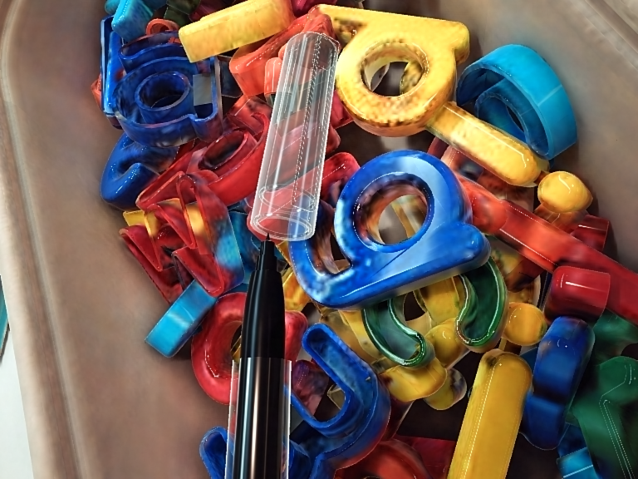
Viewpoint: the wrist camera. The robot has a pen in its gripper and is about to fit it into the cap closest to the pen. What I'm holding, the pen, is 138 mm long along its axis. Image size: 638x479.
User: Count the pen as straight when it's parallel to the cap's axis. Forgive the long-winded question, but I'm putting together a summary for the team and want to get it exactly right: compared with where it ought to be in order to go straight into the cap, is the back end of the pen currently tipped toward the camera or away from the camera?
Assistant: Toward
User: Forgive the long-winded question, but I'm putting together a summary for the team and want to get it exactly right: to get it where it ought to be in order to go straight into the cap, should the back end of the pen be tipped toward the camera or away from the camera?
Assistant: Away
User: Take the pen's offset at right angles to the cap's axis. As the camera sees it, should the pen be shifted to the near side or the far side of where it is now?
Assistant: the far side
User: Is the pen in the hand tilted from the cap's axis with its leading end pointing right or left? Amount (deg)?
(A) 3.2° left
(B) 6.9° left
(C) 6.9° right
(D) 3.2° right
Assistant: B
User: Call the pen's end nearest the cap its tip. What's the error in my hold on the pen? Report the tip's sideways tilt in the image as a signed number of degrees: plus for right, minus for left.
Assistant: -6.9°
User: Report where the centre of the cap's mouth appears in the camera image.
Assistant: (282, 229)
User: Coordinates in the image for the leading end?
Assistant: (268, 231)
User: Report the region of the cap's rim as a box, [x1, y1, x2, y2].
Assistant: [256, 218, 307, 238]
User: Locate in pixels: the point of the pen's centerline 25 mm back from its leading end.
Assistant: (260, 401)
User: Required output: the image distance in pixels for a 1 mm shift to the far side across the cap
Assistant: 2.3
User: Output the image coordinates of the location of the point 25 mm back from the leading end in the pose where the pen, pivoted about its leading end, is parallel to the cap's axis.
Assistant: (238, 399)
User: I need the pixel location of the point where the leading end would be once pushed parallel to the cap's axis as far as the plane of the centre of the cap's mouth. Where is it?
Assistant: (269, 223)
